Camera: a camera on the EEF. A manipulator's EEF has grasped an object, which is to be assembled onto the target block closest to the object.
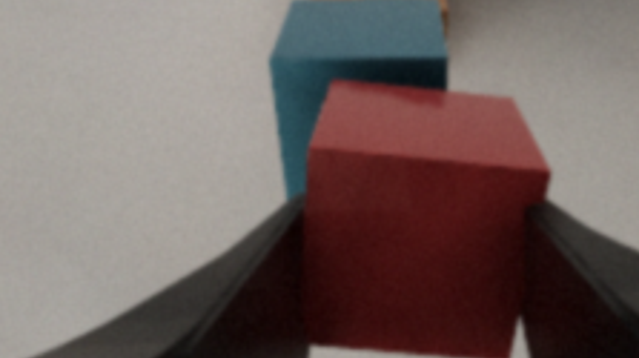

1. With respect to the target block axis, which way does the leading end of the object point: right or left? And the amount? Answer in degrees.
Right, 1 degree
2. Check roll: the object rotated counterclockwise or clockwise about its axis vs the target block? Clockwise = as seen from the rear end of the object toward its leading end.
Clockwise
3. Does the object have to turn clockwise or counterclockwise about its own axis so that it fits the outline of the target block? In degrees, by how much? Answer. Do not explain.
Counterclockwise, 6 degrees
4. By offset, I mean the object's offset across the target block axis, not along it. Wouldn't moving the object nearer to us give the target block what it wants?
Yes
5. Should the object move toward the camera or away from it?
toward
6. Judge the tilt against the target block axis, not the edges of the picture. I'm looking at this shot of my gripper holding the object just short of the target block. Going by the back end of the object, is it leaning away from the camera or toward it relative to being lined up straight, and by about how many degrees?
Toward the camera, 10°
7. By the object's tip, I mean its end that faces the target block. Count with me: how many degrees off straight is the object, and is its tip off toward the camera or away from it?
10 degrees, away from the camera.
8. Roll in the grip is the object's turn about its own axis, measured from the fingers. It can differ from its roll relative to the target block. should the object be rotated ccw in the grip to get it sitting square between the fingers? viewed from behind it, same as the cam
yes
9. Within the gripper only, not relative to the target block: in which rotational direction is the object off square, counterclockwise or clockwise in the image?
Clockwise
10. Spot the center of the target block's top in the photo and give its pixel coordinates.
(361, 136)
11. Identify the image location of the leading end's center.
(412, 171)
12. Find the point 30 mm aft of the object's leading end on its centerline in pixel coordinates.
(415, 236)
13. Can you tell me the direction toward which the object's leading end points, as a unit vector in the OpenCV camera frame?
[0.00, -0.41, 0.91]
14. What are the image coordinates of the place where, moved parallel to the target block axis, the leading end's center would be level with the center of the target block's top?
(411, 149)
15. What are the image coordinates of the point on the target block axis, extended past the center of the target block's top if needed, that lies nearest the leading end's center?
(360, 156)
